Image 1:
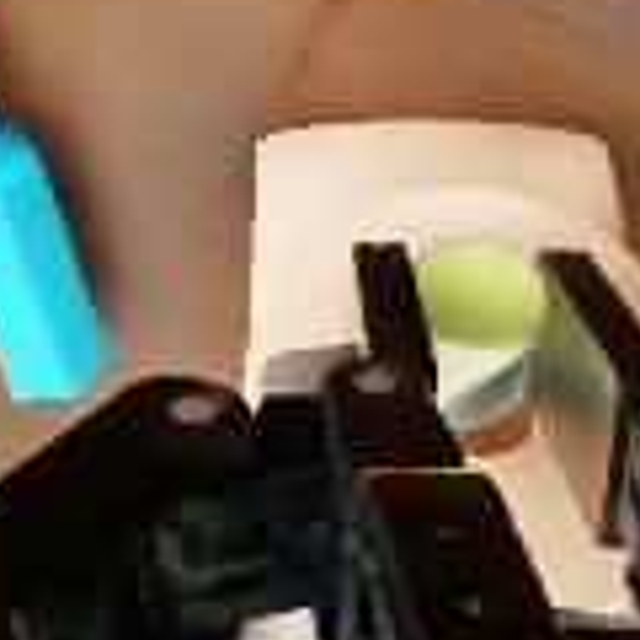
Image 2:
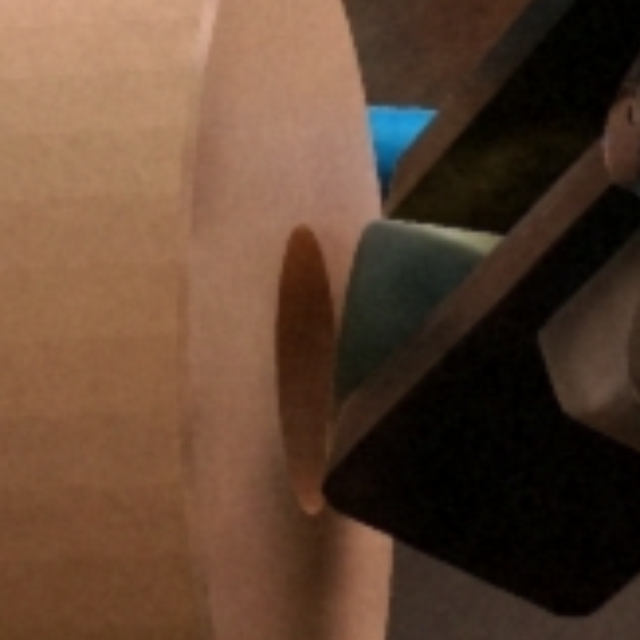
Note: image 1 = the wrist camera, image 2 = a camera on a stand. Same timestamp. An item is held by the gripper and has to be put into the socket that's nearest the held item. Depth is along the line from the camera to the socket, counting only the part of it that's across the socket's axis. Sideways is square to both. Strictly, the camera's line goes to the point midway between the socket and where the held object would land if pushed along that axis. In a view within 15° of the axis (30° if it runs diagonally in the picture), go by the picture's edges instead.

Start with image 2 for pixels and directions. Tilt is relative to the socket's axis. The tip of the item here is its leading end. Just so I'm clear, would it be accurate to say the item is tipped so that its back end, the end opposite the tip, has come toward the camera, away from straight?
No

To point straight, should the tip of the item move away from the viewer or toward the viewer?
away

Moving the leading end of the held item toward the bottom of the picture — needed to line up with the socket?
yes

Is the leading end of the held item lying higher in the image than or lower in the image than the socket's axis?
higher

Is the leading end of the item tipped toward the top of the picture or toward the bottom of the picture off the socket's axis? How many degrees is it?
10° up

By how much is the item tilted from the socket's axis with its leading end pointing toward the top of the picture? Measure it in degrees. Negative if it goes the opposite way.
+10

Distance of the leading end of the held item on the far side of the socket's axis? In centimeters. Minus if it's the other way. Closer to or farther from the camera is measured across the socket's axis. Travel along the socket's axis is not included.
+0.30
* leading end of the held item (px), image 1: (456, 373)
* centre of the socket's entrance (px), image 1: (477, 386)
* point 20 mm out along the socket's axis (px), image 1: (496, 327)
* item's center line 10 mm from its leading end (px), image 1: (467, 330)
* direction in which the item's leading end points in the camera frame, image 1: [-0.05, 0.70, 0.71]
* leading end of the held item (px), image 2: (347, 345)
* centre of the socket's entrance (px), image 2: (308, 368)
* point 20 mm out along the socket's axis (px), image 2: (593, 355)
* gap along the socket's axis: 0.22 cm
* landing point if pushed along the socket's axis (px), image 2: (316, 347)
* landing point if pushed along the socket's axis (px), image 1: (454, 379)
